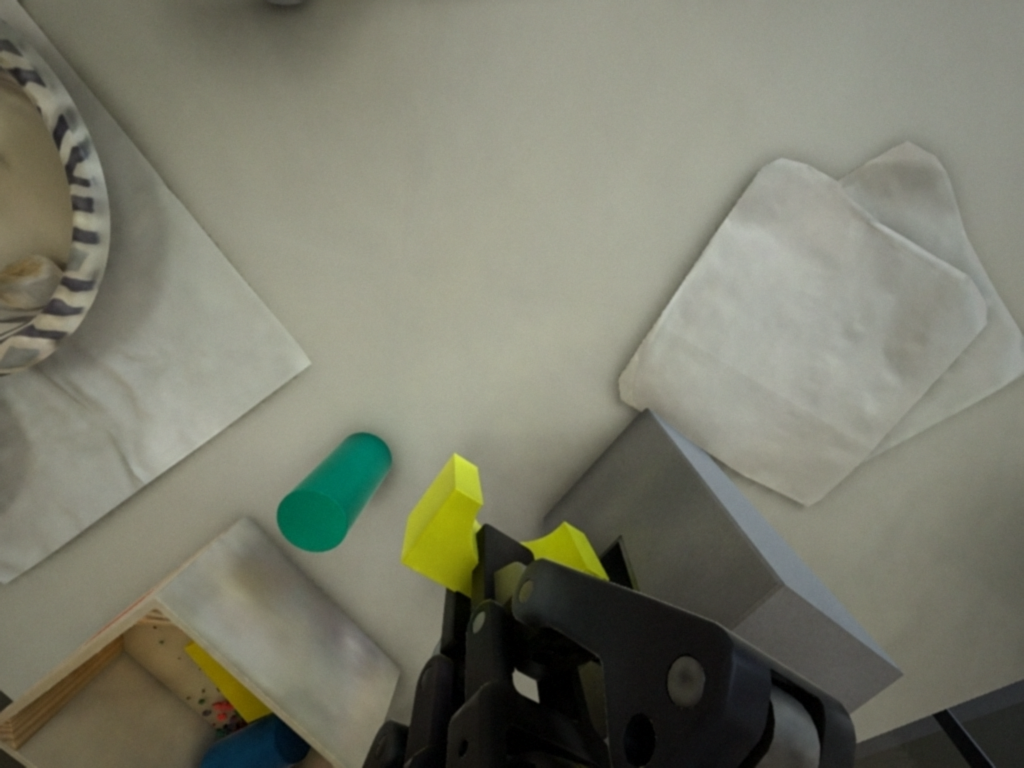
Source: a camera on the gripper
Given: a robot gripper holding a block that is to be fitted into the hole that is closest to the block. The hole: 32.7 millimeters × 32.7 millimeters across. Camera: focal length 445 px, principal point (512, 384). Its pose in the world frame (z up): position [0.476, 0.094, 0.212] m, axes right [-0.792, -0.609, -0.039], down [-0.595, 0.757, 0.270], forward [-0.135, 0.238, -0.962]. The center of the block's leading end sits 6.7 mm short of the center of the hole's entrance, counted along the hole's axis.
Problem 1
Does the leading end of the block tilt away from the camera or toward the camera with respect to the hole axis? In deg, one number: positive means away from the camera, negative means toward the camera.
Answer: 5
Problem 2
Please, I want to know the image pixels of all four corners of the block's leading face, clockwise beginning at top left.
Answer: (583, 533), (609, 580), (557, 647), (539, 590)
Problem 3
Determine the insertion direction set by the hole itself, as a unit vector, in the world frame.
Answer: [-1.00, 0.00, 0.00]
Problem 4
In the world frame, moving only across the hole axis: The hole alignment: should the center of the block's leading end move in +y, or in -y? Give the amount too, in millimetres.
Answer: -y, 4.2 mm
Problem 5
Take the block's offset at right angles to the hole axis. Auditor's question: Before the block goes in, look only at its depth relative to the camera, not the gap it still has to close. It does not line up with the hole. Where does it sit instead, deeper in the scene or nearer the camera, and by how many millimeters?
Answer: Deeper in the scene, 8.0 mm
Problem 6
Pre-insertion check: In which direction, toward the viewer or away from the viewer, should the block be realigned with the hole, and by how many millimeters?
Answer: Toward the viewer, 8.0 mm
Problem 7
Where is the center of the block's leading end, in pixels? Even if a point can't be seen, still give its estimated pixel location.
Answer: (571, 585)
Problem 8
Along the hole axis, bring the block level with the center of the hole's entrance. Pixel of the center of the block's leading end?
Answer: (585, 595)
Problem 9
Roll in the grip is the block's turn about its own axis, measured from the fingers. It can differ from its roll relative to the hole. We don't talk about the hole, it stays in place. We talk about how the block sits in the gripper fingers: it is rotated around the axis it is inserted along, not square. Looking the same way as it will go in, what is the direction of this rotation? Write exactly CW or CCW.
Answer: CCW
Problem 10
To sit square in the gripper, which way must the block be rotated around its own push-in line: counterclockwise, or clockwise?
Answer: It must be rotated clockwise, by 8 degrees.
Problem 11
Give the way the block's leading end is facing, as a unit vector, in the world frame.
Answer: [-0.99, -0.01, -0.11]
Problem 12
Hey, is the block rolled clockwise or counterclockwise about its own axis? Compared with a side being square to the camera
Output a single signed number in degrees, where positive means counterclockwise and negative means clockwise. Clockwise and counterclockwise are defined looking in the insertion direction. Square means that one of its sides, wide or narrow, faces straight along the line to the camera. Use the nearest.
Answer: -24
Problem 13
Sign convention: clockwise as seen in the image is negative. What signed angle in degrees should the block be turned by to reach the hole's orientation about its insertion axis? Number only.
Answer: -9
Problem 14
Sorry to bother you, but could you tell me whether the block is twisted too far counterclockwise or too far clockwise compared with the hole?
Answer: Counterclockwise
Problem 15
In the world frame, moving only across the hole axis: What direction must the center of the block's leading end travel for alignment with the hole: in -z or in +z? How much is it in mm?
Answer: +z, 6.8 mm
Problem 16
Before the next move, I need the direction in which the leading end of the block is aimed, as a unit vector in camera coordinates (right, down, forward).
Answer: [0.80, 0.55, 0.23]
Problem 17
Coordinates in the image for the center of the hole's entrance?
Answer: (595, 602)
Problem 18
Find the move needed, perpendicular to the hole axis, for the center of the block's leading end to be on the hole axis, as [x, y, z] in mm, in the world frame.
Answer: [0.0, -4.2, 6.8]
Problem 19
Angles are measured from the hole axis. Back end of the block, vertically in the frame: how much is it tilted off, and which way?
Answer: 4°, down
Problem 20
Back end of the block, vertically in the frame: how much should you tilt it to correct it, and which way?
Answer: 4°, up
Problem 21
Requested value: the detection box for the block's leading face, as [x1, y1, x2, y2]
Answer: [539, 533, 609, 647]
